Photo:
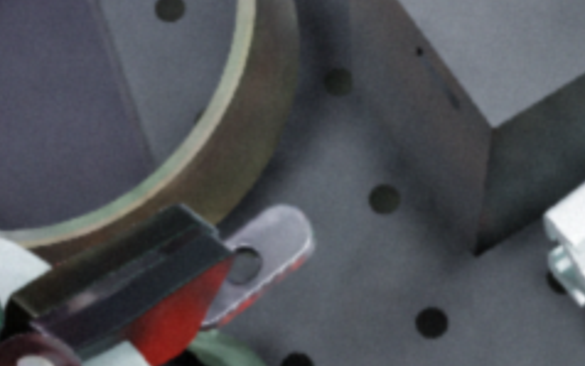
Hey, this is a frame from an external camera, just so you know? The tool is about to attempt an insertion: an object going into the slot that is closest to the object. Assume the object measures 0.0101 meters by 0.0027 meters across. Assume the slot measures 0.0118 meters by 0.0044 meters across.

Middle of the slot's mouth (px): (437, 78)
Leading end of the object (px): (306, 218)
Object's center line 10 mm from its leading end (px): (253, 259)
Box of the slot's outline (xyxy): [416, 44, 459, 112]
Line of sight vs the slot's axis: 75°
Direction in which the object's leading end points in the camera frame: [0.78, -0.61, 0.11]
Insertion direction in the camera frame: [0.83, -0.51, 0.23]
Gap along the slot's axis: 30.3 mm
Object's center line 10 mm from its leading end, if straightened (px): (249, 252)
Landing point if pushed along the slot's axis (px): (472, 117)
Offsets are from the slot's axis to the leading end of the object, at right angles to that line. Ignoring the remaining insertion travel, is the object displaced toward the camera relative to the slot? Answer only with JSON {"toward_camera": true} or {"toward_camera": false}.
{"toward_camera": true}
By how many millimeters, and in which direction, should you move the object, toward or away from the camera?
5.6 mm away from the camera
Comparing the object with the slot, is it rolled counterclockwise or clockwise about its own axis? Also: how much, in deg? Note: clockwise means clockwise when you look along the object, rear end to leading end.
Counterclockwise, 5°
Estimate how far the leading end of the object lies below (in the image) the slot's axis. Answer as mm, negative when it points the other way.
8.0
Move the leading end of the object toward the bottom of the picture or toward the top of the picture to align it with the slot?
Up
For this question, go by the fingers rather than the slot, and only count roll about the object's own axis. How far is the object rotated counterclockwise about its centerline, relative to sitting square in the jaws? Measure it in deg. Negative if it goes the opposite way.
8
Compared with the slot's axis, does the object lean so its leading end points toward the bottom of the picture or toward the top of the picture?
Up
